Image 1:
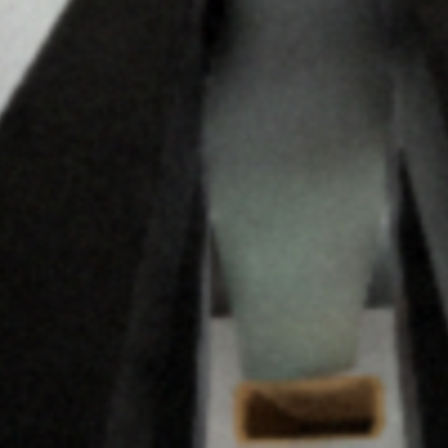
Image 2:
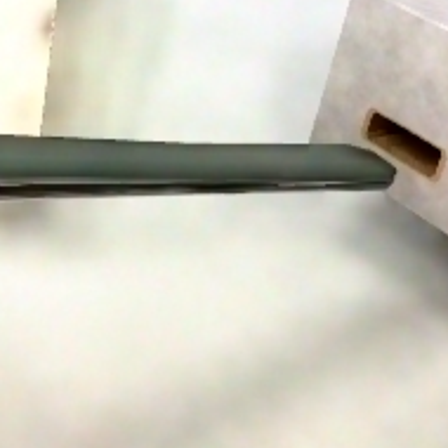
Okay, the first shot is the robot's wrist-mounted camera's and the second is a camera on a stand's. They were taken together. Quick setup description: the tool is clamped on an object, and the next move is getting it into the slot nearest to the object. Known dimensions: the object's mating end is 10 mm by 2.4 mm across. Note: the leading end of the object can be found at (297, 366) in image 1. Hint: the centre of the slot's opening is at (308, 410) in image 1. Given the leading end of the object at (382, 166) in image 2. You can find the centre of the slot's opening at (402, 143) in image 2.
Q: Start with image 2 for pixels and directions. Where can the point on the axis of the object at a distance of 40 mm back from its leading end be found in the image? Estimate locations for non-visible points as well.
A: (76, 163)
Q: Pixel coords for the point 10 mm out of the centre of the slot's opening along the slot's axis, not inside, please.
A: (351, 153)
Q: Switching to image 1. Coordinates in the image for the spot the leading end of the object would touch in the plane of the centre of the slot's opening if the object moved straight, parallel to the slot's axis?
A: (306, 372)
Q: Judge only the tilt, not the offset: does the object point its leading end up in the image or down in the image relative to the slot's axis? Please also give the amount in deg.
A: up, 1°
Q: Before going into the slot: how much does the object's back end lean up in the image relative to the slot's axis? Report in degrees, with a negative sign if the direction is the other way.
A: -1
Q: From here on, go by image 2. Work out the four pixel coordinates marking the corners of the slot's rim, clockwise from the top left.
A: (373, 109), (443, 150), (432, 179), (364, 137)
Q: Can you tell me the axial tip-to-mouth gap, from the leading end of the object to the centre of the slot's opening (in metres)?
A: 0.0030 m
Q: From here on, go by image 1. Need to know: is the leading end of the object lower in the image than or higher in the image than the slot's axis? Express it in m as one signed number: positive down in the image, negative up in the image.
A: -0.0028
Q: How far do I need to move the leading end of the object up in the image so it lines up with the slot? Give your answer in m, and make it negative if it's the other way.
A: -0.0028
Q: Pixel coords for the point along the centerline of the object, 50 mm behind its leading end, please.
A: (298, 231)
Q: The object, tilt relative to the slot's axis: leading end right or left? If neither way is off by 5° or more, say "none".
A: left
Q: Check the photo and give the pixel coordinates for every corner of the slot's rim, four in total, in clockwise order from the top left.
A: (244, 385), (373, 379), (375, 435), (243, 441)
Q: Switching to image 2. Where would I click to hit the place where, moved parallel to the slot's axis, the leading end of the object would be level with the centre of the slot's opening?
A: (396, 163)
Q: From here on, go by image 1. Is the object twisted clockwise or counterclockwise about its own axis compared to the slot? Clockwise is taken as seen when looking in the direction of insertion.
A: counterclockwise
